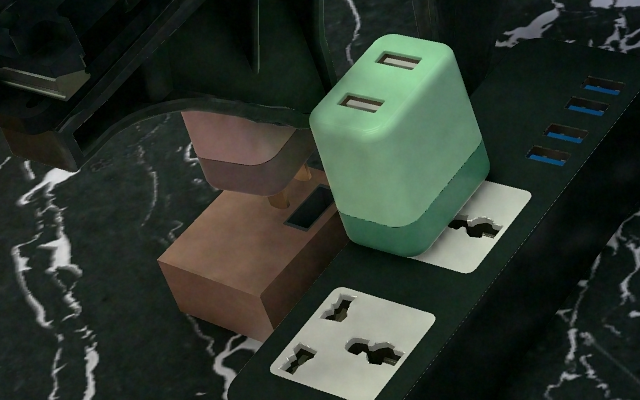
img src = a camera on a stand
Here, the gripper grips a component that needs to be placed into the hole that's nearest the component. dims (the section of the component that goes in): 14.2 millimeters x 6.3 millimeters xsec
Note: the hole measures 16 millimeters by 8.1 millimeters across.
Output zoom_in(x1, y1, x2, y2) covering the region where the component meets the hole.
zoom_in(220, 100, 410, 290)
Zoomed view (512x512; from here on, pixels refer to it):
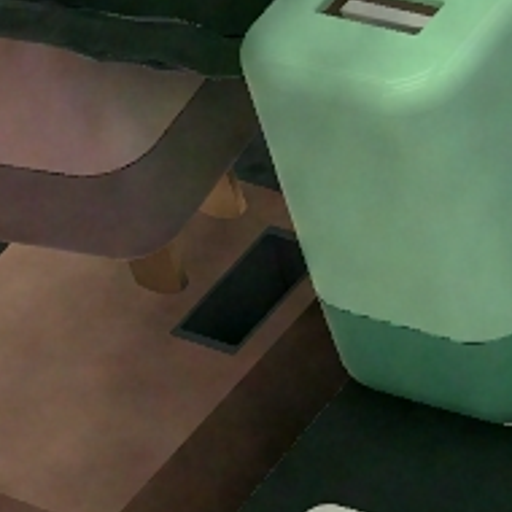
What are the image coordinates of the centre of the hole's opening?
(252, 289)
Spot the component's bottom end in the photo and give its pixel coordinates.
(194, 251)
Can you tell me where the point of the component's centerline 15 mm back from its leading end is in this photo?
(155, 145)
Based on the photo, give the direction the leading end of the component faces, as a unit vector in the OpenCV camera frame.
[0.27, 0.75, 0.60]
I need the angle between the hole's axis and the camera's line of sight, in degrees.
51
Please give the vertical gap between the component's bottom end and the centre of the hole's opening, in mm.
3
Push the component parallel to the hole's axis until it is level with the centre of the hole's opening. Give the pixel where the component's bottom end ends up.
(202, 272)
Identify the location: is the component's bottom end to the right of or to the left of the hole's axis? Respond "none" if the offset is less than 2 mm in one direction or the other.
left
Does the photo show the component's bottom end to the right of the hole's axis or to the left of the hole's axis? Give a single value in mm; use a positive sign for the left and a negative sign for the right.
4
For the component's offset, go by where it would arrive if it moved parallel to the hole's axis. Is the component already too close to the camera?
No
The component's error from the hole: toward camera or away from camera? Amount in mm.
Away from camera, 6 mm.
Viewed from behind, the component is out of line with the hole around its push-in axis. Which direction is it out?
Counterclockwise
